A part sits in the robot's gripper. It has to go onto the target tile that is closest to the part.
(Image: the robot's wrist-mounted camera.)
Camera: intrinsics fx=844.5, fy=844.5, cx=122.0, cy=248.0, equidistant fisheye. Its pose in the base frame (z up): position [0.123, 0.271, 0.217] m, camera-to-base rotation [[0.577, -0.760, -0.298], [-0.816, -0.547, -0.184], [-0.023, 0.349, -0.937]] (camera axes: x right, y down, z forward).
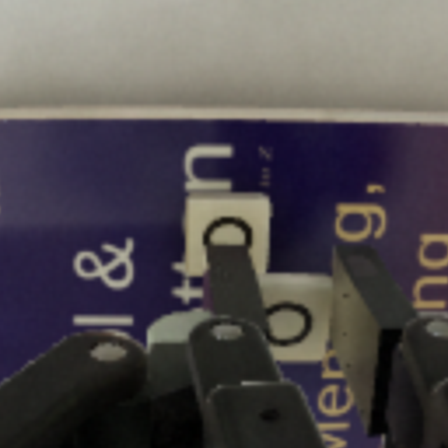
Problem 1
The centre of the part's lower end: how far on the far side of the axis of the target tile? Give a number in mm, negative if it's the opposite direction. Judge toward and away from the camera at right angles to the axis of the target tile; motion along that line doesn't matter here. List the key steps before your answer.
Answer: Leading end at [282, 313], target tile at [228, 238]
Gap along the axis ≈ 22.7 mm
Pushed straight on, it lands at [268, 273]
Its miss has a component of 45.3 px away from the camera
Scale that way ≈ 3.99 px/mm
Offset = 45.3 / 3.99 = 11.4 mm
So: 11.4
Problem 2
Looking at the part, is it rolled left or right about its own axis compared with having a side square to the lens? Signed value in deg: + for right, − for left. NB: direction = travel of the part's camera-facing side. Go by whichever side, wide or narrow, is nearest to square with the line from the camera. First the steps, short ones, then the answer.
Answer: Across its leading end, its midline runs from [237, 312] to [327, 314]
Square to the camera, that would run from [238, 324] to [326, 302]
So it's rolled about 18° right
So: 18
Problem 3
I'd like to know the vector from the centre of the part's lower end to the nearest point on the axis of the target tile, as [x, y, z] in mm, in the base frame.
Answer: [1.3, 13.0, 0.0]
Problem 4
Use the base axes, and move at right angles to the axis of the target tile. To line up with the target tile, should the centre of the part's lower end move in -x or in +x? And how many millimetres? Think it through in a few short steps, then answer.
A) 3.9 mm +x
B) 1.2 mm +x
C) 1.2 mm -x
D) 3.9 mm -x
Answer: Move right ≈ -6.4 mm, along [0.82, -0.57, 0.00]
Move away from the camera ≈ -11.4 mm, along [-0.57, -0.82, 0.00]
x: -6.4 × 0.82 + -11.4 × -0.57 = 1.2 mm
So: B
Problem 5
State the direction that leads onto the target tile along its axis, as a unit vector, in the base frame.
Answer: [0.00, 0.00, -1.00]
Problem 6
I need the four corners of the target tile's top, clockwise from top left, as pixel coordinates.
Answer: [187, 198], [271, 198], [267, 277], [185, 277]
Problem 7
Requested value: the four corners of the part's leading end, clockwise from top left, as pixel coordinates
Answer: [241, 272], [333, 274], [321, 352], [233, 350]
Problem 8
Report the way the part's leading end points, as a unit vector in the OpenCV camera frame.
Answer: [0.03, -0.46, 0.89]
